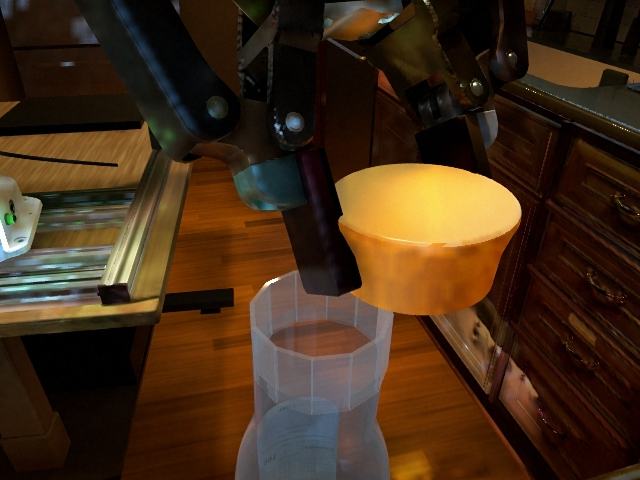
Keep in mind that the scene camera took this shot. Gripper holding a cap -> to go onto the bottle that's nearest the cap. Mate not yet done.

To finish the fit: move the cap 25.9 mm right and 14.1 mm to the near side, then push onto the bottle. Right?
Not yet. That move goes the wrong way. Tilt the cap's upper end 2.2° right, pivoting on its bottom. Shift the cap 25.9 mm left and 14.1 mm to the near side. Then push it straight on.
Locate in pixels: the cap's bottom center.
[413, 269]
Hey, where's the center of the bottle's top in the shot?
[320, 307]
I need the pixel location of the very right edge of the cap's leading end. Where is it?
[492, 272]
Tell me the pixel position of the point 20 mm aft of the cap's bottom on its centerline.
[418, 208]
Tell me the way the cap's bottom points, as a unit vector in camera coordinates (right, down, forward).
[0.02, 0.87, 0.49]
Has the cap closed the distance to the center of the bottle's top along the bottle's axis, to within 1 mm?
no
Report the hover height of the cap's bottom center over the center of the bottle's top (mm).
6.3 mm
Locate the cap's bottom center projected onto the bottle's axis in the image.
[320, 290]
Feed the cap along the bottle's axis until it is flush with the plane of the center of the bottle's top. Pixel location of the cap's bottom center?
[411, 286]
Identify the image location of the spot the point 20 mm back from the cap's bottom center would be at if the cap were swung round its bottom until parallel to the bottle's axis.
[420, 209]
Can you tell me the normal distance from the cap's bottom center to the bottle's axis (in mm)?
29.5 mm
